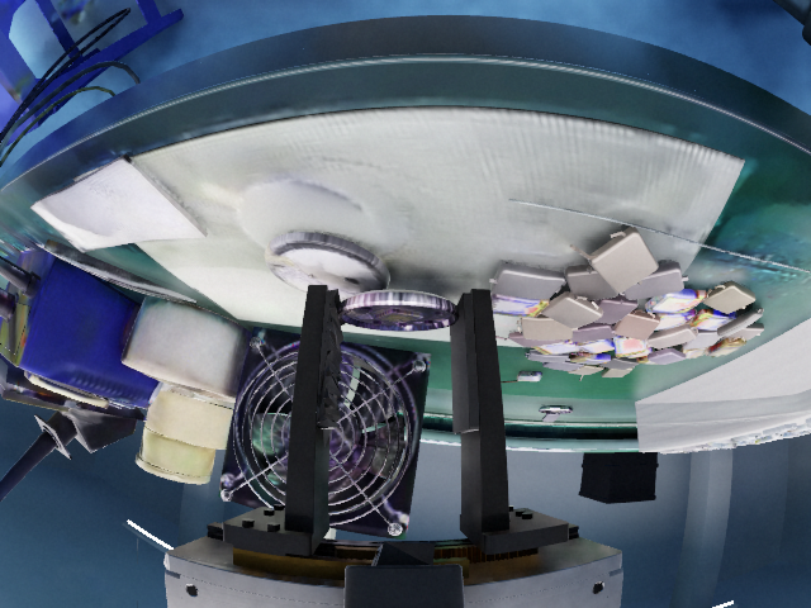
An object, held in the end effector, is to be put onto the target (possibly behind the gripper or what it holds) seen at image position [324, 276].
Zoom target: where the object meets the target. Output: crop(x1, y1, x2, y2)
crop(240, 120, 650, 530)
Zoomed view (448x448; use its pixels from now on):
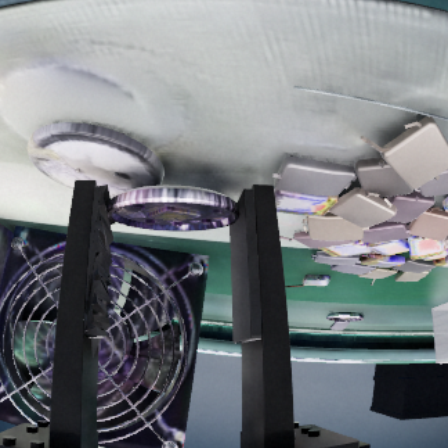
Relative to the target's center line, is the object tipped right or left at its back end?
Right
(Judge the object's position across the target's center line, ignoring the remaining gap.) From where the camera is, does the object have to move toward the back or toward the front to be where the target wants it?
back
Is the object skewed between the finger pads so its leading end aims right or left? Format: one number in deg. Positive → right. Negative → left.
1
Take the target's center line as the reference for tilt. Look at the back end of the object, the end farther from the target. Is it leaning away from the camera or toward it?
Away
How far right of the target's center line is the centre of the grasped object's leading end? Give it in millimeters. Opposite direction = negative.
29
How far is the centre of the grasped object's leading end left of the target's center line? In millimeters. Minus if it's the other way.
-29
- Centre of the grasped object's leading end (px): (173, 199)
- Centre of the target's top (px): (92, 170)
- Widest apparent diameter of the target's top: 138 px
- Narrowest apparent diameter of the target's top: 59 px
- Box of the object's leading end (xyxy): [114, 181, 232, 213]
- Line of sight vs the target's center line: 66°
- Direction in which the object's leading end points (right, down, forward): [0.02, -0.96, 0.26]
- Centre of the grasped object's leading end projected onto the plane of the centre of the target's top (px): (176, 179)
